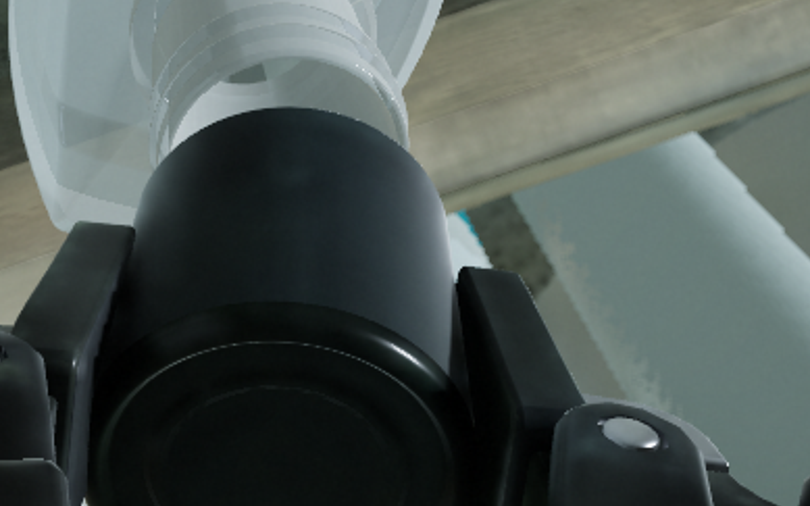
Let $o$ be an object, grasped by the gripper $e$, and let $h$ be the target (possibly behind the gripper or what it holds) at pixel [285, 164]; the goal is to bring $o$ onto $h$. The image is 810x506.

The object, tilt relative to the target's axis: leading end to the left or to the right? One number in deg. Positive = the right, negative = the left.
+10.3

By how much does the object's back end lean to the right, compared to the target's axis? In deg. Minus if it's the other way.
-10.3

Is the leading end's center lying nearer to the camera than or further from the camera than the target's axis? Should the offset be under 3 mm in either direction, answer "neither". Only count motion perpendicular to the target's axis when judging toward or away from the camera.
further

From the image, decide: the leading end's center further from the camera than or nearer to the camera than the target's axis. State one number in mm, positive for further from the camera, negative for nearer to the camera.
+8
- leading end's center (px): [290, 240]
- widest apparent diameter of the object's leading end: 312 px
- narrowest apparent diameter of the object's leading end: 256 px
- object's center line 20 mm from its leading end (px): [284, 341]
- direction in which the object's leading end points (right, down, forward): [0.04, -0.41, 0.91]
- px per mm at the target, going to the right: 7.4
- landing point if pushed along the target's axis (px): [283, 213]
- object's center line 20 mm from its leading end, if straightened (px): [315, 340]
